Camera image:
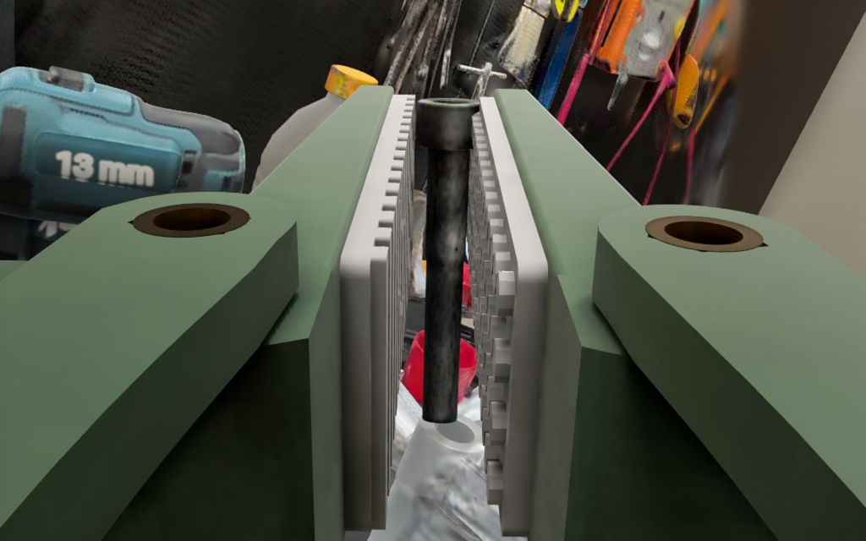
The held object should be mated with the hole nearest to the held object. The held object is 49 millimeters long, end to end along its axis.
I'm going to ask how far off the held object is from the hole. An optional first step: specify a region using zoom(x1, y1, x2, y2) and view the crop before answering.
zoom(330, 220, 610, 500)
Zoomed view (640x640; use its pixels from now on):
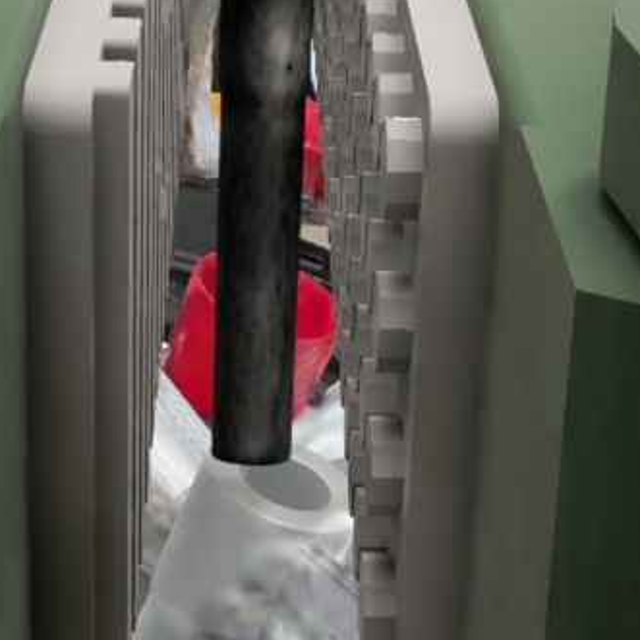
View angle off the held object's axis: 60 deg
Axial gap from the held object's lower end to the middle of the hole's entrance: 2.3 mm
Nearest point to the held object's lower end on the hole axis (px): (297, 453)
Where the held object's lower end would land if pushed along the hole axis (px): (239, 486)
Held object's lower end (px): (250, 459)
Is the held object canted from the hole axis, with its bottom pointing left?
No
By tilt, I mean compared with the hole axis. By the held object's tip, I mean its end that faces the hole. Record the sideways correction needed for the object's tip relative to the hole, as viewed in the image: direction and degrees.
Left, 18°
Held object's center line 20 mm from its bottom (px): (260, 185)
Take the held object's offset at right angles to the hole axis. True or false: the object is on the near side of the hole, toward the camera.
True
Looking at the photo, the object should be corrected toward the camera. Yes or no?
No
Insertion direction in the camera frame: [-0.34, 0.87, 0.35]
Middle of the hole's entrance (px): (286, 479)
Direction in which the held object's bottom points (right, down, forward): [-0.03, 0.94, 0.35]
